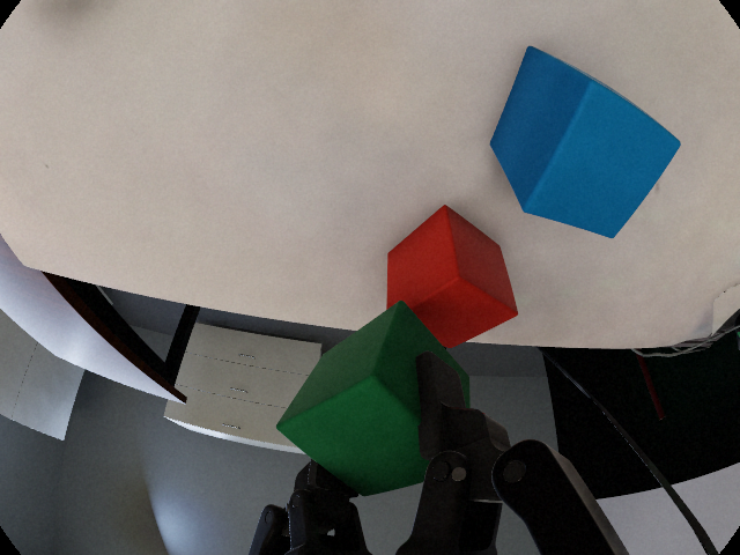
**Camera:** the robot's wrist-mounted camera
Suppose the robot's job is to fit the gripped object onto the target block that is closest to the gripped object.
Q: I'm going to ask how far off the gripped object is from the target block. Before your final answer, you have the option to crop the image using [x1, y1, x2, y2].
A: [230, 180, 600, 550]
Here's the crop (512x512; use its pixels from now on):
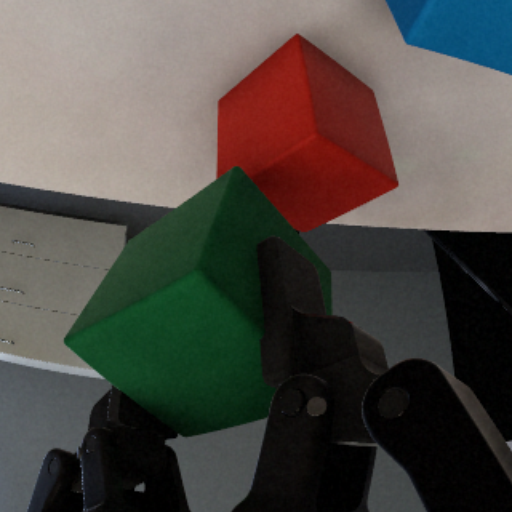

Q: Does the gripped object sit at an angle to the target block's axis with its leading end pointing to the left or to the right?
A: Right

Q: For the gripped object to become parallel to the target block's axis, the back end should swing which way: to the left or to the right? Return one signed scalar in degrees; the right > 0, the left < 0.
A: +6.5

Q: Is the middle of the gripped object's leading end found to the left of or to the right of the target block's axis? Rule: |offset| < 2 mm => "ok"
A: Left

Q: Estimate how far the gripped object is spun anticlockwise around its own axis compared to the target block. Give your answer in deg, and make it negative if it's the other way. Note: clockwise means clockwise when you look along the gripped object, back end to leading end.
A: -7.2

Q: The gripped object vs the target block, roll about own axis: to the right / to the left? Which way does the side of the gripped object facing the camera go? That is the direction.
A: Right

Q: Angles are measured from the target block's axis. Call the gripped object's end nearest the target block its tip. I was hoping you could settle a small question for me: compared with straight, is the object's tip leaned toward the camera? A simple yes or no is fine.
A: No

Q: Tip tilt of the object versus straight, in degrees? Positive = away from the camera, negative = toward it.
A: +31.6°
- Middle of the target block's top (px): [309, 194]
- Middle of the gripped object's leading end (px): [227, 257]
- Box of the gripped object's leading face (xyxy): [127, 162, 333, 327]
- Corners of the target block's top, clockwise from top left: [213, 199], [315, 134], [401, 187], [304, 234]
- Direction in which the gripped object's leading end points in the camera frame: [0.24, -0.35, 0.90]
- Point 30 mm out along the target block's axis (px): [317, 272]
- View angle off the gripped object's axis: 38.7°
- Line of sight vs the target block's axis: 60.6°
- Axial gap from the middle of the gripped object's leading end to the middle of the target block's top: 2.5 cm
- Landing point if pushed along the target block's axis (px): [228, 192]
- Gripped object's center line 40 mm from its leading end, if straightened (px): [224, 379]
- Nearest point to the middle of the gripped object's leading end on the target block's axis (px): [315, 257]
